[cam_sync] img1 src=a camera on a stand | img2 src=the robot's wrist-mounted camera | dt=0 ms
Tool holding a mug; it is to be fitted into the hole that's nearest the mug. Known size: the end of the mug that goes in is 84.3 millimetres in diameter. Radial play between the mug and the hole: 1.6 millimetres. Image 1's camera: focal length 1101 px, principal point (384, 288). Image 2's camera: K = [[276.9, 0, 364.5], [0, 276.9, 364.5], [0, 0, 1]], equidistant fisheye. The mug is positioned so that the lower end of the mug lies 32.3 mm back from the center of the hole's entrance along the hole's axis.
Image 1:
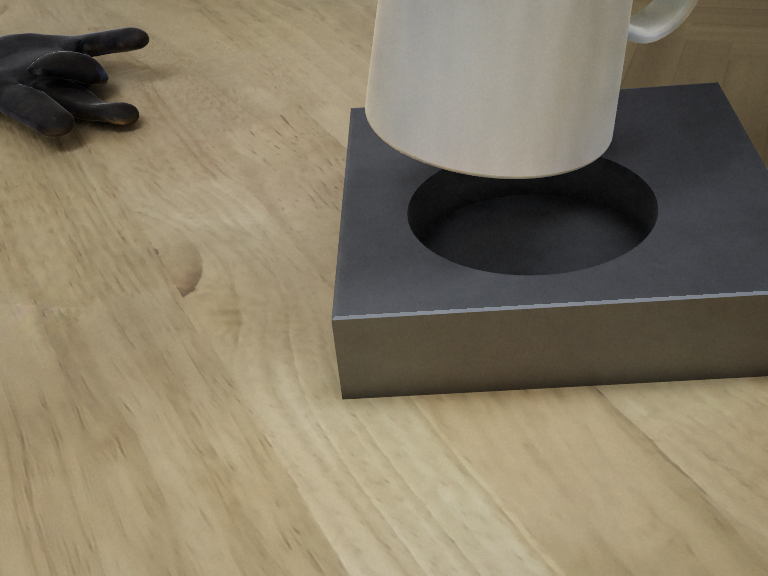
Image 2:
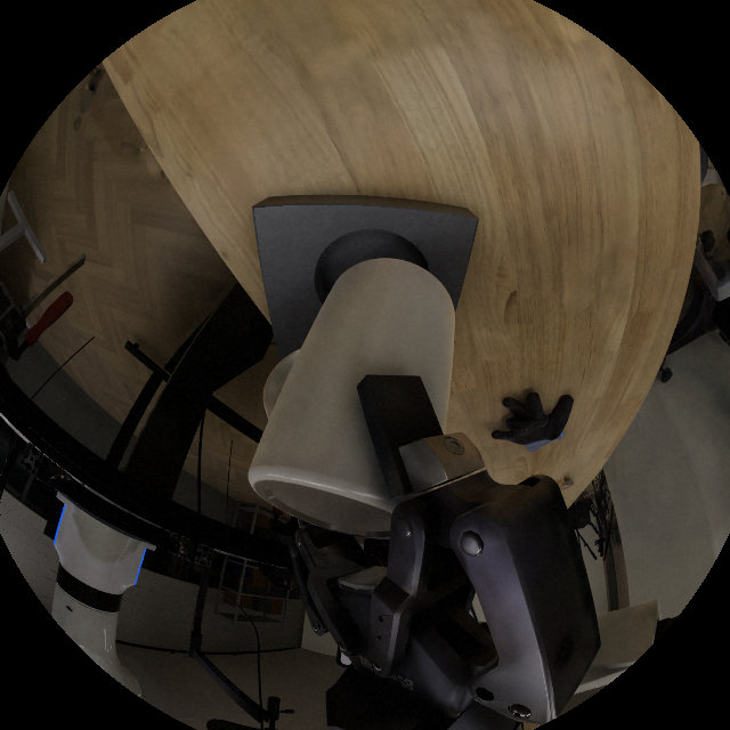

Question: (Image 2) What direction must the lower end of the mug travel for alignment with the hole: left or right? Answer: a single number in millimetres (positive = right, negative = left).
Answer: -13.6

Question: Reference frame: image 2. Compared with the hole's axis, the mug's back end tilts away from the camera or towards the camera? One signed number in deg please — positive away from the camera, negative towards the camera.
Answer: -0.8

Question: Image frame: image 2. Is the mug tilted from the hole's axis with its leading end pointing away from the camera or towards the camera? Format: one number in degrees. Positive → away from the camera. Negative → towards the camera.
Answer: 0.8

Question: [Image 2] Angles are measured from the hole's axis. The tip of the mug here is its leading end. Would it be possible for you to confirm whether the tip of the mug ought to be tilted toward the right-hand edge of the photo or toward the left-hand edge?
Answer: It ought to be tilted toward the left-hand edge.

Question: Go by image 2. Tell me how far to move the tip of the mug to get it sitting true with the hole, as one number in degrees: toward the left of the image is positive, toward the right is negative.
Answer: 8.8°

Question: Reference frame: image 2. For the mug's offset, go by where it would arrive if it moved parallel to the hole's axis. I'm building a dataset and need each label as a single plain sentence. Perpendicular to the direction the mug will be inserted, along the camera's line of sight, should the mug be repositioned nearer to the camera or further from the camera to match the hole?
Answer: It should be repositioned nearer to the camera.

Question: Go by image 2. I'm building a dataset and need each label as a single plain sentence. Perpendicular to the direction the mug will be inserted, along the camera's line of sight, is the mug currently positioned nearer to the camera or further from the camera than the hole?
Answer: It is positioned further from the camera.
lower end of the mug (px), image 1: (488, 119)
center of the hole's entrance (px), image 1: (530, 206)
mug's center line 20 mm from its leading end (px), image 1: (495, 64)
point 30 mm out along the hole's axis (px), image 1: (530, 129)
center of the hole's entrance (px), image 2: (372, 284)
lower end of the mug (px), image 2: (390, 316)
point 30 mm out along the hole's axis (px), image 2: (370, 306)
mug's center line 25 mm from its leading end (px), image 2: (383, 339)
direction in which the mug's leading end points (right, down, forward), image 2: [0.22, -0.68, 0.70]
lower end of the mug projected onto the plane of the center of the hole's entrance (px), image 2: (390, 292)
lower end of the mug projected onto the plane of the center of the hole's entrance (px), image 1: (490, 201)
